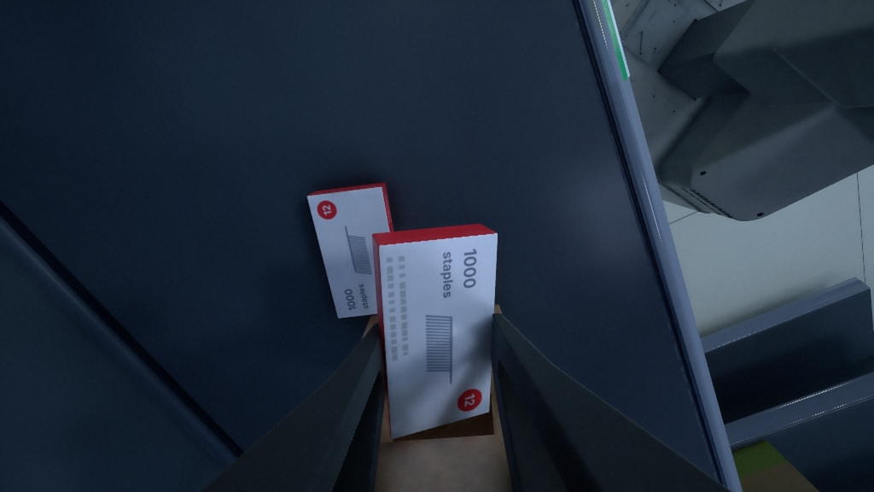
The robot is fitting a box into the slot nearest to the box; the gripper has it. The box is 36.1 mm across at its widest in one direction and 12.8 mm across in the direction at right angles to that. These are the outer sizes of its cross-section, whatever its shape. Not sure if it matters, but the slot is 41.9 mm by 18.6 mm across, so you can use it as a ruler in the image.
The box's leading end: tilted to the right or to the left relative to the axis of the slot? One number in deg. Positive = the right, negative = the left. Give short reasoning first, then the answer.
Leading end at [436, 412]
50 mm back along its center line: [435, 285]
If it were straight, that would be at [418, 288]
The difference has a component of 17.1 px to the right
At about 3.17 px/mm, that's 17.1 / 3.17 = 5.4 mm
Its tail end leans asin(5.4 / 50) = 6° that way, so its leading end points to the left
Answer: -6

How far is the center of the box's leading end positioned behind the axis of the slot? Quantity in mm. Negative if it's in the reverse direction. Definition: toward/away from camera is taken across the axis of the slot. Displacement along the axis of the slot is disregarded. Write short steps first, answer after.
Leading end at [436, 412], slot at [437, 416]
Gap along the axis ≈ 2.1 mm
Pushed straight in, it lands at [437, 416]
Its miss has a component of 0.3 px toward the viewer
Scale that way ≈ 2.21 px/mm
Offset = 0.3 / 2.21 = 0.1 mm
Answer: -0.1

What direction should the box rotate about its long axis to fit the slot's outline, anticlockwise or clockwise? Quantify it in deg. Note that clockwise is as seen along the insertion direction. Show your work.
Across its leading end, its midline runs from [387, 425] to [481, 400]
Matched to the slot, that would run from [387, 411] to [486, 412]
So it's rolled about 20° anticlockwise
Answer: clockwise, 20°

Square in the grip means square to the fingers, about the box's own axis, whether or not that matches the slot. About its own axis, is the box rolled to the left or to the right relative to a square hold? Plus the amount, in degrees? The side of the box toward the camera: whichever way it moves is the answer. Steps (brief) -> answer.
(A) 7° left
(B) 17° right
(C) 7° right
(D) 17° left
Across its leading end, its midline runs from [387, 425] to [481, 400]
Square in the fingers, that would run from [386, 413] to [486, 411]
So it's rolled about 17° to the right
Answer: B

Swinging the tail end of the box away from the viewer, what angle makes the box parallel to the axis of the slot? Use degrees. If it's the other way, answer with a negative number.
-1

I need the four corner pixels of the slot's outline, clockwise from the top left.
[384, 401], [491, 392], [498, 434], [375, 442]

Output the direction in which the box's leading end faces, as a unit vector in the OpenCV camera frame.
[0.01, 0.95, 0.30]

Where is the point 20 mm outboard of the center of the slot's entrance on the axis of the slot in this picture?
[430, 371]

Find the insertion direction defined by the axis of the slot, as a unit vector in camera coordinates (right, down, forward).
[0.11, 0.94, 0.33]
